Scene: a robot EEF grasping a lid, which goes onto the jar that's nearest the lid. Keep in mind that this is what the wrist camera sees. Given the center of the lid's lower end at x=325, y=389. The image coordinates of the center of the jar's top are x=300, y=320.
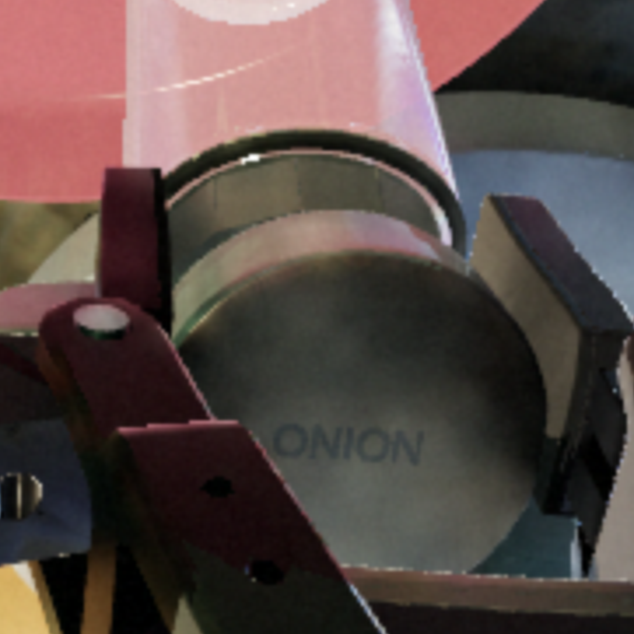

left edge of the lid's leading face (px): x=138, y=418
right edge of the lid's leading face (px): x=514, y=360
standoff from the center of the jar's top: 11 mm
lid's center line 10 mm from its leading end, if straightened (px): x=335, y=463
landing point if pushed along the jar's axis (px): x=316, y=317

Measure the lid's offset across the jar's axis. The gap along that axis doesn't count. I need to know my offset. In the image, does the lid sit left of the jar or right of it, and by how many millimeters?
Right of it, 2 mm

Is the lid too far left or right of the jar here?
right

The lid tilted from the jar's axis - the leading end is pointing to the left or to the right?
left

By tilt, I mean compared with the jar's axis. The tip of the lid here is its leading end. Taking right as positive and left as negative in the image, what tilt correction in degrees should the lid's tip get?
6°

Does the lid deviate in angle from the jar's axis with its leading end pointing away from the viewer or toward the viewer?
away

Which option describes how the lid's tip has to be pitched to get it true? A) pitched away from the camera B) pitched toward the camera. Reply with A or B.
B
